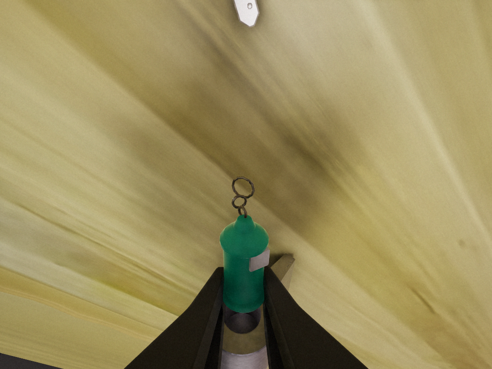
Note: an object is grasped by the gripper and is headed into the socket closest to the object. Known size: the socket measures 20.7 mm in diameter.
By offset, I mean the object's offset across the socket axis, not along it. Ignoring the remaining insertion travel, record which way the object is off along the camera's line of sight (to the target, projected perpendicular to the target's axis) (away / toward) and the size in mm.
Toward, 8.9 mm
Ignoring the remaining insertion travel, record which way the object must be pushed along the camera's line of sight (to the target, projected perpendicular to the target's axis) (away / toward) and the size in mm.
Away, 8.9 mm
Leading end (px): (243,292)
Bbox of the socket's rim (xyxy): [222, 294, 261, 333]
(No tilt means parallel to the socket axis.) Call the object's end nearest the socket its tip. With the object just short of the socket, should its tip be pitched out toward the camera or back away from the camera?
Back away from the camera
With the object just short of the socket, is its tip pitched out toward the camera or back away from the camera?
Out toward the camera
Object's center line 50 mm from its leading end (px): (244,192)
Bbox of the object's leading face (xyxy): [221, 274, 265, 313]
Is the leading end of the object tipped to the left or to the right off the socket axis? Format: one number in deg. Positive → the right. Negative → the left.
+0.6
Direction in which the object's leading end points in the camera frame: [-0.01, 0.87, 0.49]
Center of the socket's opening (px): (241,313)
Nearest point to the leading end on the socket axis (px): (242,274)
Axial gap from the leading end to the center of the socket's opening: 35.2 mm
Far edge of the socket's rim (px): (242,294)
